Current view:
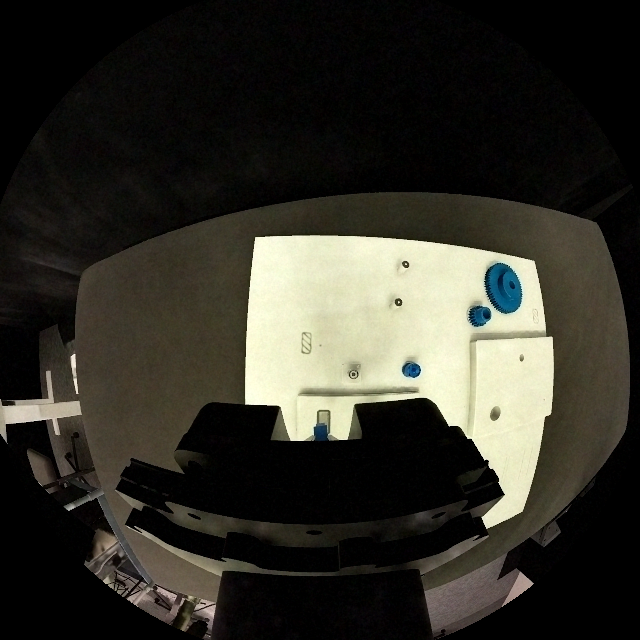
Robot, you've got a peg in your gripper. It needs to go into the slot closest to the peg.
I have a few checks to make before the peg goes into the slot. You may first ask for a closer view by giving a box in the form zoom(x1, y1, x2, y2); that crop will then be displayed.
zoom(280, 390, 380, 490)
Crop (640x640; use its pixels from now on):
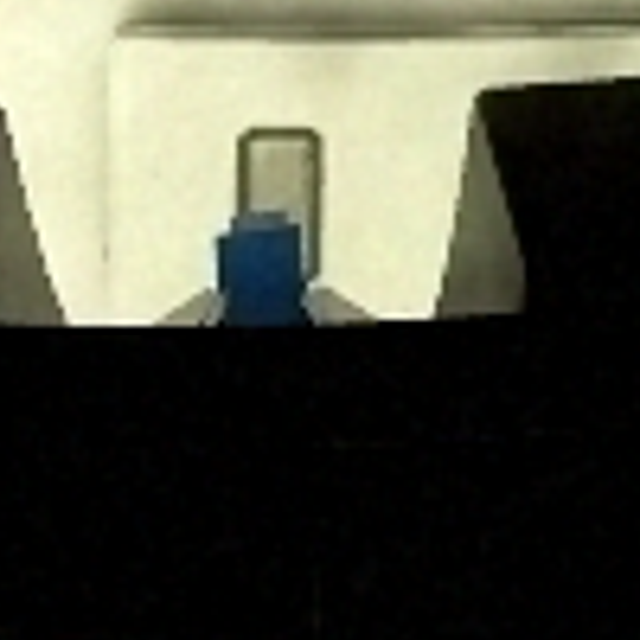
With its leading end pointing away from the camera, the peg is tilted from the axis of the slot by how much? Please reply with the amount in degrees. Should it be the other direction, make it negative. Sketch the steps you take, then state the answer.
Leading end at [266, 281]
10 mm back along its center line: [268, 313]
If it were straight, that would be at [266, 308]
The difference has a component of 5.0 px away from the camera
At about 8.03 px/mm, that's 5.0 / 8.03 = 0.6 mm
Its back end leans asin(0.6 / 10) = 3° that way, so its leading end points toward the camera
Answer: -3
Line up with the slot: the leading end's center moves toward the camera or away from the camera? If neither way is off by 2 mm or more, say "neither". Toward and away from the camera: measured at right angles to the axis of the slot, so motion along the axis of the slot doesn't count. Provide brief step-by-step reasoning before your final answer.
Leading end at [266, 281], slot at [279, 207]
Gap along the axis ≈ 34.5 mm
Pushed straight in, it lands at [267, 206]
Its miss has a component of 1.4 px toward the camera
Scale that way ≈ 6.62 px/mm
Offset = 1.4 / 6.62 = 0.2 mm
Answer: neither
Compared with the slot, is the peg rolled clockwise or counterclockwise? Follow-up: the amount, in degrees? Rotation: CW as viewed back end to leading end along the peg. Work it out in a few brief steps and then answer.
Across its leading end, its midline runs from [238, 285] to [295, 278]
Matched to the slot, that would run from [238, 281] to [295, 281]
So it's rolled about 8° counterclockwise
Answer: counterclockwise, 8 degrees
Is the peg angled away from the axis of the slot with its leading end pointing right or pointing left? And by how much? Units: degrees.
left, 1 degree
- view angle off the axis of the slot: 16 degrees
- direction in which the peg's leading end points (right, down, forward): [-0.01, 0.10, 0.99]
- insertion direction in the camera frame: [0.01, 0.16, 0.99]
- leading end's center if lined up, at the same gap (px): [281, 283]
